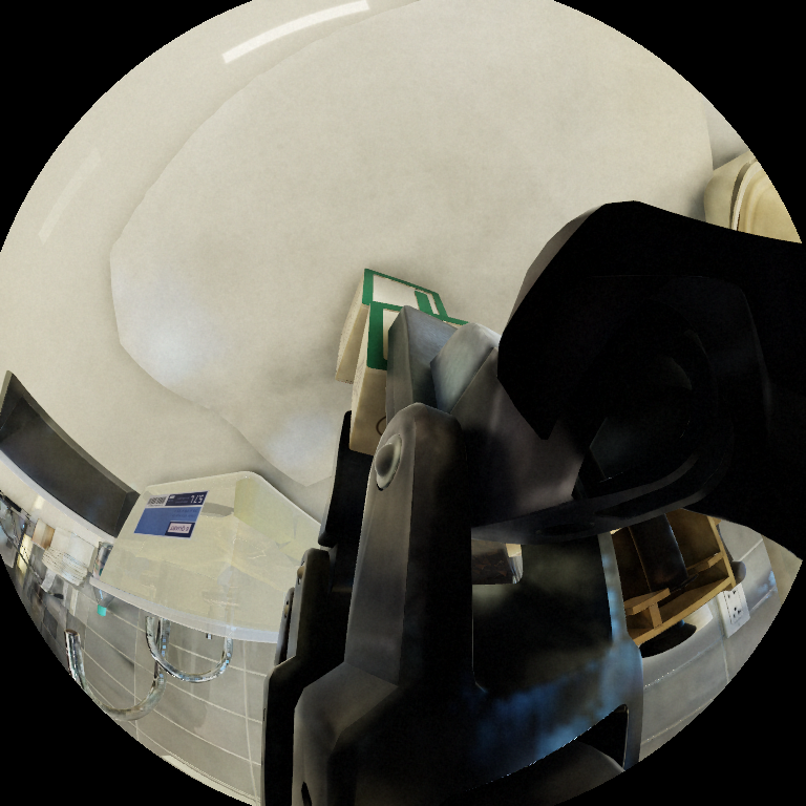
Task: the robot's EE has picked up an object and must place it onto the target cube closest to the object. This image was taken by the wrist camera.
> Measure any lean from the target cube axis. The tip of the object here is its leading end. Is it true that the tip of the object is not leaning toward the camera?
Yes
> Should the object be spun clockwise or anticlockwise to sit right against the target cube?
clockwise
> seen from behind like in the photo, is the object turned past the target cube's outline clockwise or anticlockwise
anticlockwise
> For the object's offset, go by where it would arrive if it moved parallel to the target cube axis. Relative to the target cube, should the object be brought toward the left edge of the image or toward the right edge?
It should be brought toward the left edge.
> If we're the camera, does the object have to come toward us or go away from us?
away from us
